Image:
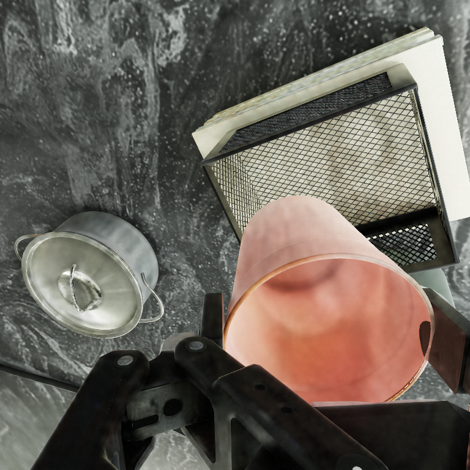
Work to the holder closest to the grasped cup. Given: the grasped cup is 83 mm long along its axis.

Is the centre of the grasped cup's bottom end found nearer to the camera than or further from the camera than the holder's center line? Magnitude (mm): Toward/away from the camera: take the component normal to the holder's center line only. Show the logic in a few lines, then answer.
Leading end at [294, 244], holder at [327, 213]
Gap along the axis ≈ 12.9 mm
Pushed straight in, it lands at [296, 232]
Its miss has a component of 24.1 px further from the camera
Scale that way ≈ 1.61 px/mm
Offset = 24.1 / 1.61 = 15.0 mm
Final answer: 15.0 mm further
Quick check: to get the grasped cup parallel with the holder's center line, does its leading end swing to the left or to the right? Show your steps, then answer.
Leading end at [294, 244]
50 mm back along its center line: [311, 297]
If it were straight, that would be at [280, 304]
The difference has a component of 29.9 px to the right
At about 2.38 px/mm, that's 29.9 / 2.38 = 12.6 mm
Its rear end leans asin(12.6 / 50) = 15° that way, so its leading end points to the left
Final answer: right
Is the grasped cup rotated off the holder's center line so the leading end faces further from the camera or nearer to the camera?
further
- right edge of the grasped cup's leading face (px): [345, 247]
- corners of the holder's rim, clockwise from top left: [203, 165], [413, 88], [456, 262], [268, 299]
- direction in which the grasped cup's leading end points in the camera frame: [-0.02, -0.42, 0.91]
